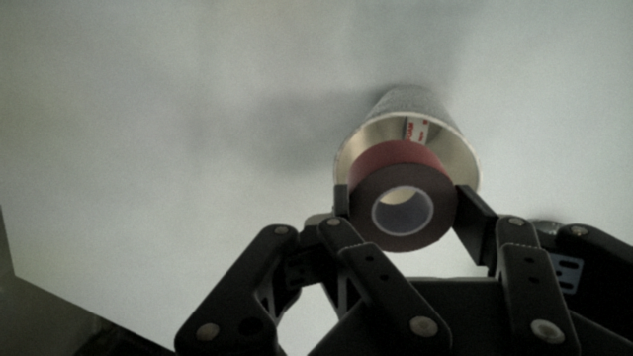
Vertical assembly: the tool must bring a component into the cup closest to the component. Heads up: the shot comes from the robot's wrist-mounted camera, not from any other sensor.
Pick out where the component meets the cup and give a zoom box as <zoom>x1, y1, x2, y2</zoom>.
<zoom>323, 0, 633, 310</zoom>
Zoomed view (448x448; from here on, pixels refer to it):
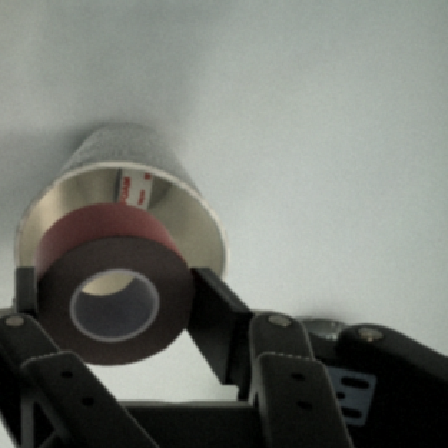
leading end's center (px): (103, 267)
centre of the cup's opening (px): (115, 261)
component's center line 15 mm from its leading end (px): (109, 289)
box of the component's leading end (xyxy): [32, 202, 175, 323]
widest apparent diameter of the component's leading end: 144 px
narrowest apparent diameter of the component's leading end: 119 px
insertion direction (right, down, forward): [0.26, -0.44, 0.86]
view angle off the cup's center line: 27°
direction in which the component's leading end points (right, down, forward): [0.05, -0.50, 0.86]
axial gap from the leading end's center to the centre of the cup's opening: 26 mm
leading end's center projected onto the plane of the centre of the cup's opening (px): (107, 238)
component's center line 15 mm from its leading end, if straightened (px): (100, 287)
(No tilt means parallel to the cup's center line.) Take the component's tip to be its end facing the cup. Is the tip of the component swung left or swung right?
It's swung left.
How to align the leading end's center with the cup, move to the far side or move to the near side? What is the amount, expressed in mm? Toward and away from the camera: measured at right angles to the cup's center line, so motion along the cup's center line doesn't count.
10 mm to the far side
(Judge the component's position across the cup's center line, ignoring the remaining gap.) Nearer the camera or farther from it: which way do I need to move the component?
Farther from it.
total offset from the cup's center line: 11 mm
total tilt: 12°
